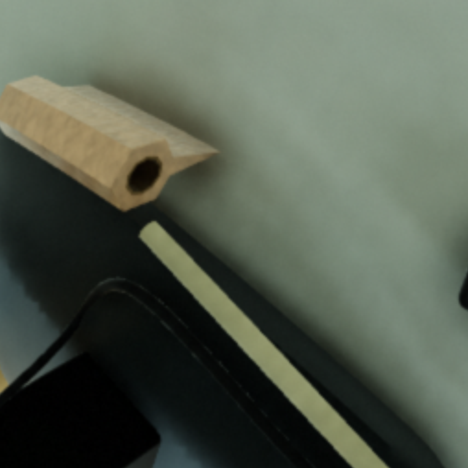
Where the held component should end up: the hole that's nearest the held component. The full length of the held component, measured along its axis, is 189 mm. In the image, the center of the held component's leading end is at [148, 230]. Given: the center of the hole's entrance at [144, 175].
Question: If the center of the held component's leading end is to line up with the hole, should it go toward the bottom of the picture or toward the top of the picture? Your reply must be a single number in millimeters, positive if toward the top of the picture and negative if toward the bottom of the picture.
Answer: 8.4

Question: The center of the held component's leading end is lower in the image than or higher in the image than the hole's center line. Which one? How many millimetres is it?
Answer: 8.4 mm lower

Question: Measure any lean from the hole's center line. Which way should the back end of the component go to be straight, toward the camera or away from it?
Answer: Toward the camera, by 9.6°.

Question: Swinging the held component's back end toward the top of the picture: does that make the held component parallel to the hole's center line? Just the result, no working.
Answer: Yes

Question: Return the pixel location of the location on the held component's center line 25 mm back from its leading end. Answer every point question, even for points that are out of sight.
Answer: [225, 312]

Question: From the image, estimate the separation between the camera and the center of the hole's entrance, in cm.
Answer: 12.6 cm

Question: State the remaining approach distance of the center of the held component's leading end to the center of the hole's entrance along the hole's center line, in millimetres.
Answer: 11.4 mm

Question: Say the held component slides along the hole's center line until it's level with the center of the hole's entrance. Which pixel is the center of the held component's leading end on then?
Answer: [116, 208]

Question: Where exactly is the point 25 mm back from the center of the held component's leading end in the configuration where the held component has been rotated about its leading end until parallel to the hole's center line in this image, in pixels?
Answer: [232, 289]

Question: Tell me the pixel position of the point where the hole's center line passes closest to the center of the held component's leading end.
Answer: [177, 196]
